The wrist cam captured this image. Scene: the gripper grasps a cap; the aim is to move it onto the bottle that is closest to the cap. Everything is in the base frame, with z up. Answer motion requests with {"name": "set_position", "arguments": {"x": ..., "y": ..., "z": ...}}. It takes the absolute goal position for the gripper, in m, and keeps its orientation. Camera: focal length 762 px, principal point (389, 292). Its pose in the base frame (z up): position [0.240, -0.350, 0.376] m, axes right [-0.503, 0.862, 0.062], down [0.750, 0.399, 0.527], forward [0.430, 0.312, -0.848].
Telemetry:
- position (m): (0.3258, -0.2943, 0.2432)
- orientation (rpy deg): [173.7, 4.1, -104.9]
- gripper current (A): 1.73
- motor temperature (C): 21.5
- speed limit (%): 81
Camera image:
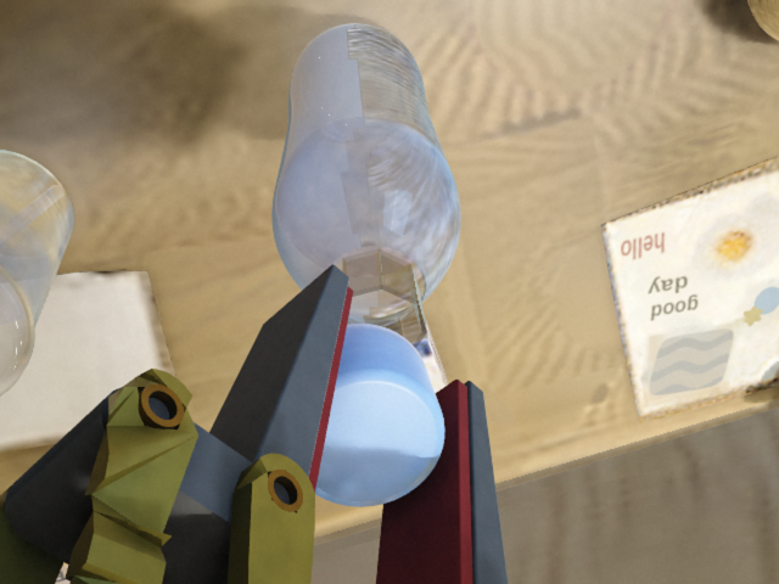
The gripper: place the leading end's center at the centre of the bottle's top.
{"name": "set_position", "arguments": {"x": 0.3273, "y": -0.2868, "z": 0.2131}}
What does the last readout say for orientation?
[173.7, 4.1, -104.9]
